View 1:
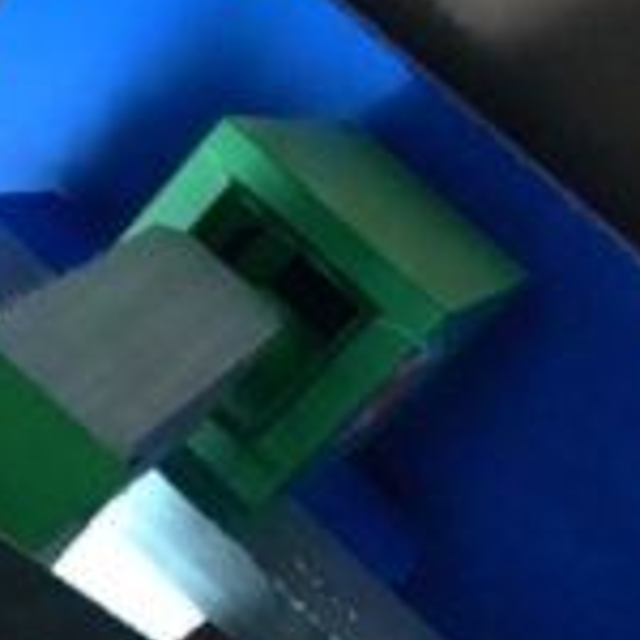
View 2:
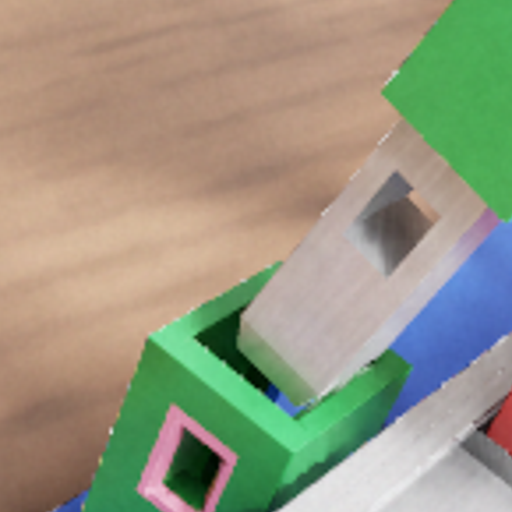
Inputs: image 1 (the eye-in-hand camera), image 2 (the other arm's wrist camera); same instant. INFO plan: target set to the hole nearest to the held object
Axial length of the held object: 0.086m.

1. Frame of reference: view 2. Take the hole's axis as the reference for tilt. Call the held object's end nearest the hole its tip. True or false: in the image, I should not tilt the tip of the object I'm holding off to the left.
True
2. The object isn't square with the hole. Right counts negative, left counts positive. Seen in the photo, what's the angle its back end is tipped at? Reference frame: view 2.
-11°
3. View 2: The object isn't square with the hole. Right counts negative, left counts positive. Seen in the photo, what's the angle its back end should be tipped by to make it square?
11°
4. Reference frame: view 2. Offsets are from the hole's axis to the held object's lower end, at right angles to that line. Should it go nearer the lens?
No
